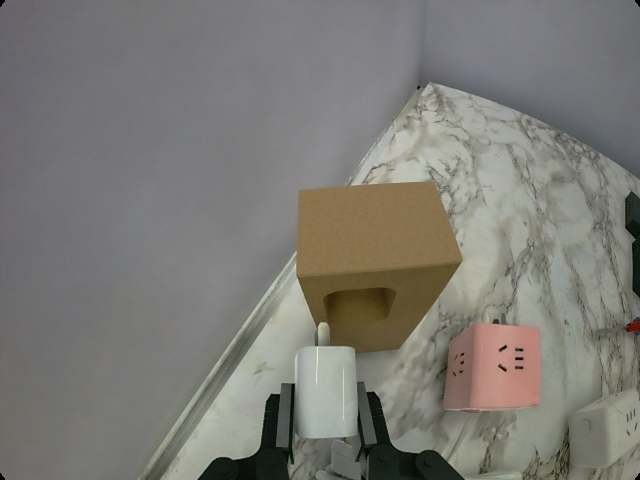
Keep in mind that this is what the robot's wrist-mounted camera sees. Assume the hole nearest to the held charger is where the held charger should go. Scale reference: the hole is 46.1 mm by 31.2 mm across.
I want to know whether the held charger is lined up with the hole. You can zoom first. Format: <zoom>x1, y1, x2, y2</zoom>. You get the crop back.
<zoom>200, 220, 460, 480</zoom>
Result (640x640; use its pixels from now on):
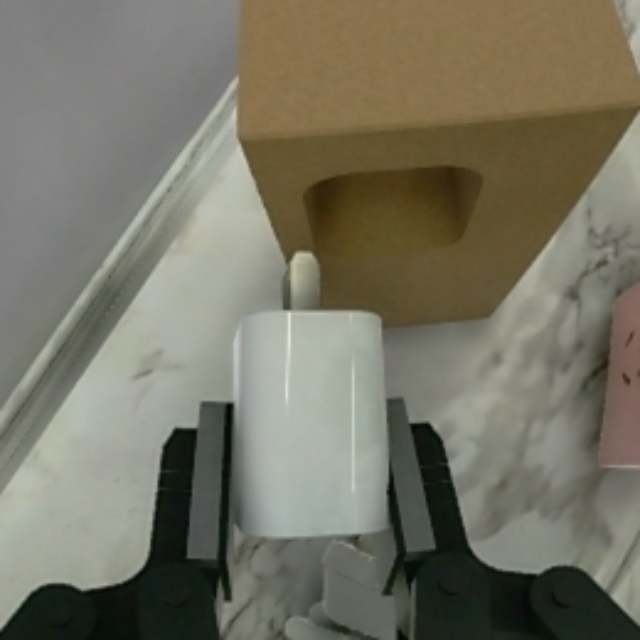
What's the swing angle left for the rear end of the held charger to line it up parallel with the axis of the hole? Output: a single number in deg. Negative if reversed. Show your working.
Leading end at (299, 261)
50 mm back along its center line: (304, 490)
If it were straight, that would be at (306, 490)
The difference has a component of 1.6 px left
At about 5.06 px/mm, that's 1.6 / 5.06 = 0.3 mm
Its rear end leans asin(0.3 / 50) = 0° that way
Answer: 0
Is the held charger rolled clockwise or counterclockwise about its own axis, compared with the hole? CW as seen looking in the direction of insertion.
clockwise
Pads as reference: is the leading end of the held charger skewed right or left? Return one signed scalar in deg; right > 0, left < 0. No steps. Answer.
0
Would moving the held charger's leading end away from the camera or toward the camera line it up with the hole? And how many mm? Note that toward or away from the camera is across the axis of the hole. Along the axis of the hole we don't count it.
toward, 22.0 mm
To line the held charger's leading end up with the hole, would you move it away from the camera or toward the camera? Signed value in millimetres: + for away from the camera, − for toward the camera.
-22.0
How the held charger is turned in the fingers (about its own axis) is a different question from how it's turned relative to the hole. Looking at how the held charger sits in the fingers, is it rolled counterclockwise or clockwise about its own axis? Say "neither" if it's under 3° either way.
clockwise
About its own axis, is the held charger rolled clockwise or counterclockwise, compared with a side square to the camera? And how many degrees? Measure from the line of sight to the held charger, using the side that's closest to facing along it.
clockwise, 8°
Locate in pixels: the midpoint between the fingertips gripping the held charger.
(301, 450)
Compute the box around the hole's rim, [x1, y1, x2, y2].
[302, 165, 483, 257]
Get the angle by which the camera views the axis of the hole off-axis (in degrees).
70°
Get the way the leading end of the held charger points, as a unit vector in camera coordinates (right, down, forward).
[-0.02, -0.82, 0.58]
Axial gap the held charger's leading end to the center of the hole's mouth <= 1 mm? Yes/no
yes
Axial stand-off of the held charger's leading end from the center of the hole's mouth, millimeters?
0.3 mm
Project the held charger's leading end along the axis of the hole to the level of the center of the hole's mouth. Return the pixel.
(299, 259)
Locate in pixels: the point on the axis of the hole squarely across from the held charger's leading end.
(391, 221)
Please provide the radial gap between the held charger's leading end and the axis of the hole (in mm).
29.1 mm
